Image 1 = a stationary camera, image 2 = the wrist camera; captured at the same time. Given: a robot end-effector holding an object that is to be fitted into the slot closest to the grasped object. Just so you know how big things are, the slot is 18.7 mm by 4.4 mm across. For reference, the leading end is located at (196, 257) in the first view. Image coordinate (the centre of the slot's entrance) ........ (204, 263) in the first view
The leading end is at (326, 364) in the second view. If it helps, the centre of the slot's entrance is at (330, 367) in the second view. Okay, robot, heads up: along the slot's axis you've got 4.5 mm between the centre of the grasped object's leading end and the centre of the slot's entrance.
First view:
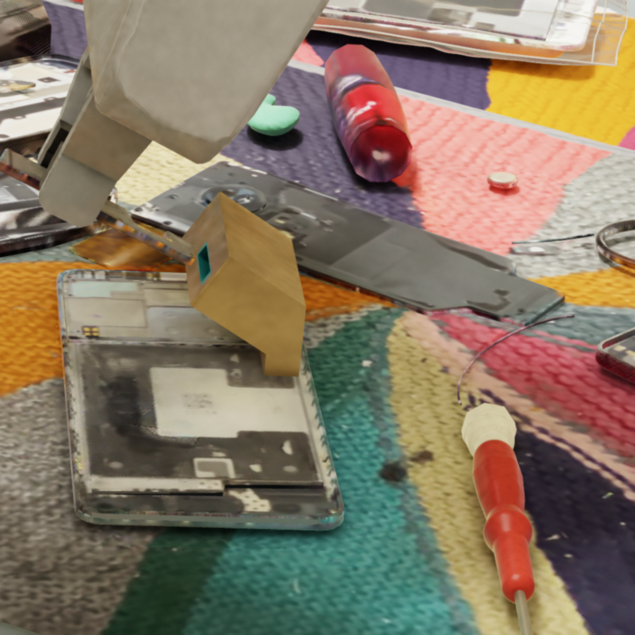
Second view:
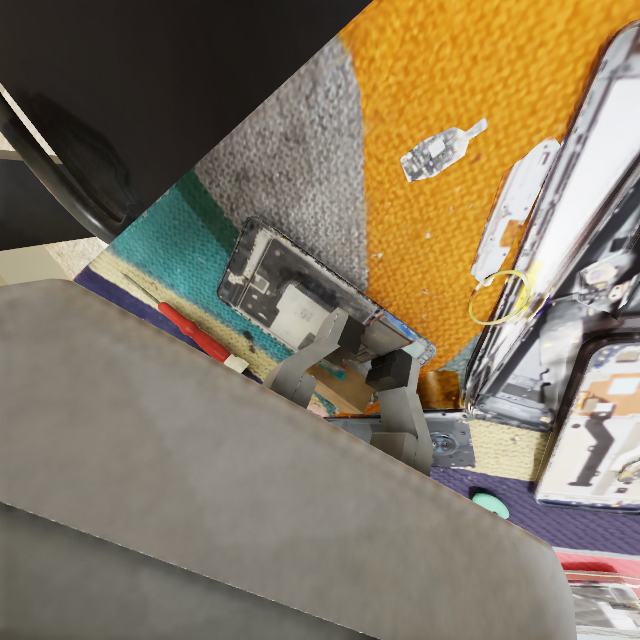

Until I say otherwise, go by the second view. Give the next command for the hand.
Tilt the object's tail end 9.2° toward the camera, pivoting on its leading end. Roll it 7.2° clockwise, as seen from its tail end. Shift the object 2.9 mm down in the image and 3.6 mm away from the camera. Then push it straight in.
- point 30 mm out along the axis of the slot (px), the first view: (123, 210)
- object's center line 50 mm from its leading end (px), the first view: (48, 181)
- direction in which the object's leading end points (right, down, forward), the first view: [0.86, 0.45, 0.23]
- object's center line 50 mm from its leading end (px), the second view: (377, 339)
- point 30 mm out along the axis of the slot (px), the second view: (350, 359)
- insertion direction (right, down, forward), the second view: [-0.31, 0.32, 0.90]
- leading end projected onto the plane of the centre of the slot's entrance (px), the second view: (323, 365)
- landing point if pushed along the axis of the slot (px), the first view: (208, 265)

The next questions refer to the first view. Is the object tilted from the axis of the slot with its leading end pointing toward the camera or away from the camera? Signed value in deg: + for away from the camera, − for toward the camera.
-7.0

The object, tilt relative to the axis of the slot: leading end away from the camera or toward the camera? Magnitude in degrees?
toward, 7.0°
